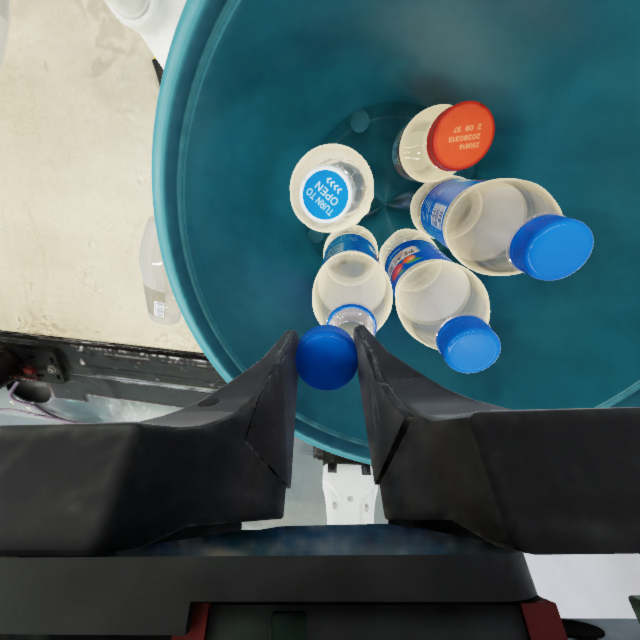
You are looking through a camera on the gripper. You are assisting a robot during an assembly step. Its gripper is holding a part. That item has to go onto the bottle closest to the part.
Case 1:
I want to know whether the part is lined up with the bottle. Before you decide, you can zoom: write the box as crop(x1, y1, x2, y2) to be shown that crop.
crop(240, 270, 410, 440)
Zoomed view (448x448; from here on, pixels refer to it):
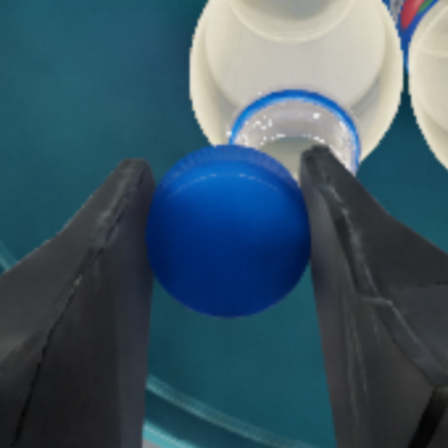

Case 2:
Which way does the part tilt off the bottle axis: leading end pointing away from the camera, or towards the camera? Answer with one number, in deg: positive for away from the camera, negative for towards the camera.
14

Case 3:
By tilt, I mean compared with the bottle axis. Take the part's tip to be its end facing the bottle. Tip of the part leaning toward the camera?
No

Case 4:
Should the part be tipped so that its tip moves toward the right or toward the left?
Its tip should move toward the right.

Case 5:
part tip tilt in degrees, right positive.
-4

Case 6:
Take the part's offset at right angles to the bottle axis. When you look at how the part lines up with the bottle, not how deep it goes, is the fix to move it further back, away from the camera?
Yes

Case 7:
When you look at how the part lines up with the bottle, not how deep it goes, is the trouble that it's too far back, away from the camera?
No

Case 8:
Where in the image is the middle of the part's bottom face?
(228, 220)

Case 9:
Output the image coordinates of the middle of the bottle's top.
(293, 181)

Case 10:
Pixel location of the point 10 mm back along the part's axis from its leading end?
(228, 239)

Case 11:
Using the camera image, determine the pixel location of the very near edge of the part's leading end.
(230, 143)

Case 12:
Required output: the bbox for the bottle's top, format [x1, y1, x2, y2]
[237, 130, 351, 228]

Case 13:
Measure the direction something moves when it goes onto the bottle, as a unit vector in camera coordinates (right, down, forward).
[0.09, -0.45, 0.89]

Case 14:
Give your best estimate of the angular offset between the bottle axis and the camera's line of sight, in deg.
30

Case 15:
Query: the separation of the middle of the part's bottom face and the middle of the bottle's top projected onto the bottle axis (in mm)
21

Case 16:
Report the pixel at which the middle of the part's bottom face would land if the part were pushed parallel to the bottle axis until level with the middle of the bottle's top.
(235, 166)

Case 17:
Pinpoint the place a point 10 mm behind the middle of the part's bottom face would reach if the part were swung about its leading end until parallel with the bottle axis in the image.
(224, 251)
